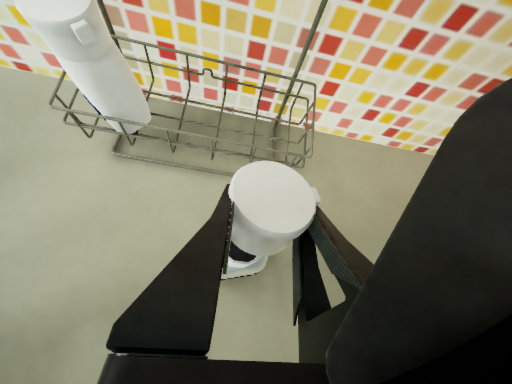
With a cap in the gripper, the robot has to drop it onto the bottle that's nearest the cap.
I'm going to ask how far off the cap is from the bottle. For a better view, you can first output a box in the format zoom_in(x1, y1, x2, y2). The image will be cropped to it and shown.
zoom_in(160, 170, 290, 300)
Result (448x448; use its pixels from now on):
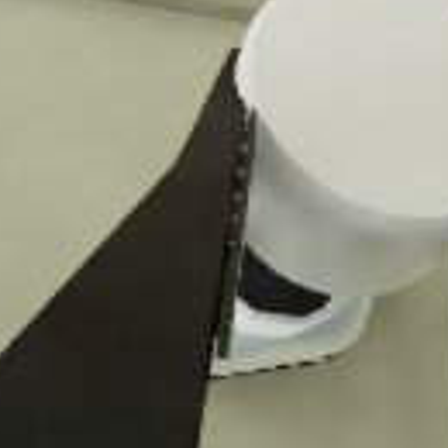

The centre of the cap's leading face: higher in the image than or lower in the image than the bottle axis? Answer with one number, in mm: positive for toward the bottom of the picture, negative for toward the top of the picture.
-4.4

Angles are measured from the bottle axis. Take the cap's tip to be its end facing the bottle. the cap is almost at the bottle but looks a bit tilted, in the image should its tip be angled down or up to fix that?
its tip should be angled up.

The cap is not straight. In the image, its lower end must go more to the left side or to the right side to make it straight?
right

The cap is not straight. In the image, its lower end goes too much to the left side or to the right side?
left
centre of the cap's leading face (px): (341, 178)
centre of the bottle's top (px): (289, 226)
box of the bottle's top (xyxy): [193, 136, 380, 324]
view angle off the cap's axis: 31°
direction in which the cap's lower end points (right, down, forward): [-0.25, 0.56, 0.79]

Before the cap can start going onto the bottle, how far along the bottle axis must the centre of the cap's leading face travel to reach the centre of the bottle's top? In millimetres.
Can't tell exactly from nearly end-on: probably 5 to 22 mm. A side view would settle it.
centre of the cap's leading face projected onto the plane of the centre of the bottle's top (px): (322, 205)
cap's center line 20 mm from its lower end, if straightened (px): (367, 142)
